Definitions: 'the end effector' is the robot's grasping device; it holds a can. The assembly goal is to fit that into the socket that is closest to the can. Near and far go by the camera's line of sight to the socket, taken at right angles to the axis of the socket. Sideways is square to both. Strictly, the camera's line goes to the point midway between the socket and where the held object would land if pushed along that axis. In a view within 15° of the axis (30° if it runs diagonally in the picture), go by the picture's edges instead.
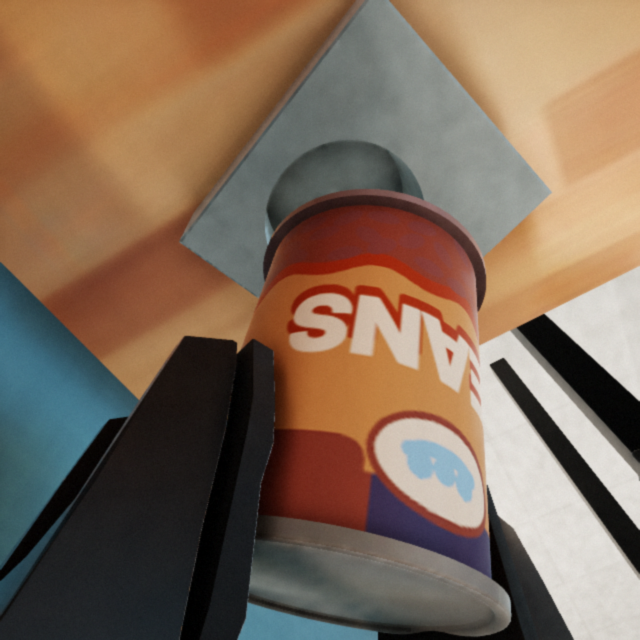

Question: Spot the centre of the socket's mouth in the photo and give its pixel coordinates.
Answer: [346, 225]
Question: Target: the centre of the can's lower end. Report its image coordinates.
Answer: [371, 283]
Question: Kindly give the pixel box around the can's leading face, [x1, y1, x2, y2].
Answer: [265, 189, 485, 349]
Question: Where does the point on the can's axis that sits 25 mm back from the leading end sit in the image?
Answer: [355, 383]
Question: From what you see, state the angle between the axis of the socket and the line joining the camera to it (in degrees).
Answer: 19
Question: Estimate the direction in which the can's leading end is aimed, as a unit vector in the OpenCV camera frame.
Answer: [0.18, -0.75, 0.64]
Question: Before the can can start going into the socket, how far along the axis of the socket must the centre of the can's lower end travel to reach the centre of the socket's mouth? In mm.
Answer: 40.2 mm
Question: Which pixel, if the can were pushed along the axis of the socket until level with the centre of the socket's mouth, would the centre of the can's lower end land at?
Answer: [344, 224]
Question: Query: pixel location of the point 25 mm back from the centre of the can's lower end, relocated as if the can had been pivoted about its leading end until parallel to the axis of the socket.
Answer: [399, 346]
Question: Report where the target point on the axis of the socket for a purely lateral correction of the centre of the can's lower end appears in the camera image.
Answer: [372, 284]
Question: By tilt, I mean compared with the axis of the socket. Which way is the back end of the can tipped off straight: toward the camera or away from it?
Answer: The back end is tipped away from the camera.
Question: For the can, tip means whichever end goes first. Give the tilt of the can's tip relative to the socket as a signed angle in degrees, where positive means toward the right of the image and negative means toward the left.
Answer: +22°
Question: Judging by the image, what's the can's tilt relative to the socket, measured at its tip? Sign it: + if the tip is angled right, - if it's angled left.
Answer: 22°
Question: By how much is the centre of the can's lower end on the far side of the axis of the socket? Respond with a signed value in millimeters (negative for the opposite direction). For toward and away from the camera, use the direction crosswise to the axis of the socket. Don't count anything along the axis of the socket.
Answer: -0.5
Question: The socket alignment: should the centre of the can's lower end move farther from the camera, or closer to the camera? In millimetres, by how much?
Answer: 0.5 mm farther
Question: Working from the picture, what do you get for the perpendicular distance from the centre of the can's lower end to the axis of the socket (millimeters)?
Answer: 0.5
